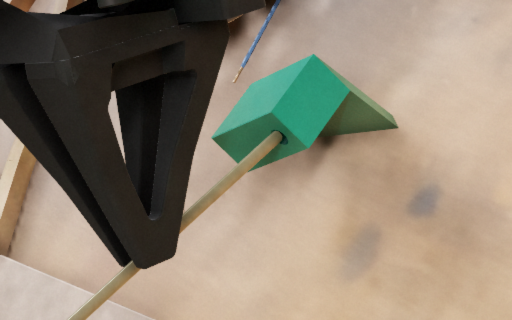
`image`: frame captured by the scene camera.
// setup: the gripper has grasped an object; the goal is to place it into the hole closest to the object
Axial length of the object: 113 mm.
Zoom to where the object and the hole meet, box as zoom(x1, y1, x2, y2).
zoom(220, 110, 330, 220)
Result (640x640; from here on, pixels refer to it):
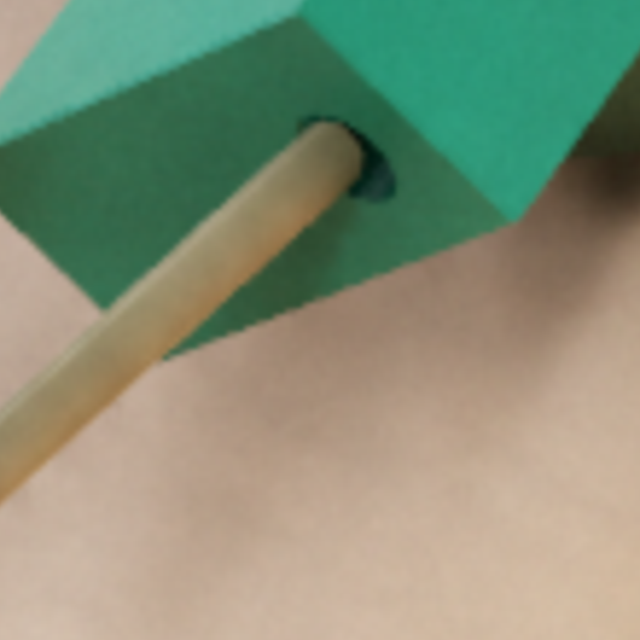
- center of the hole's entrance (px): (345, 158)
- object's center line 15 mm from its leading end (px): (185, 288)
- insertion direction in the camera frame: [0.52, -0.71, 0.47]
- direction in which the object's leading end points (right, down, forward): [0.61, -0.56, 0.56]
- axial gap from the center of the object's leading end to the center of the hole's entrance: 0.5 mm
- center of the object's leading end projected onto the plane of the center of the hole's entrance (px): (345, 140)
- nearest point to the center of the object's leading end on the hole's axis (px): (341, 164)

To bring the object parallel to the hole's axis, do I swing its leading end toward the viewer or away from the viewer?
toward

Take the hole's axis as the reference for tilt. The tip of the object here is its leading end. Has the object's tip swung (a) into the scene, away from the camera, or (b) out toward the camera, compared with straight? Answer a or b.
a

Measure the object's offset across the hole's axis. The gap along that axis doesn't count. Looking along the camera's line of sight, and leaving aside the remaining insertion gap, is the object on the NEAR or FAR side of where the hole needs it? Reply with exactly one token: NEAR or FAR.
NEAR

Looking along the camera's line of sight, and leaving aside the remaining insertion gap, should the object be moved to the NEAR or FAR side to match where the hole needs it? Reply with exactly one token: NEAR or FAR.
FAR

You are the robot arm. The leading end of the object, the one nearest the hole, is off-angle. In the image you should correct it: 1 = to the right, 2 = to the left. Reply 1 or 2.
2
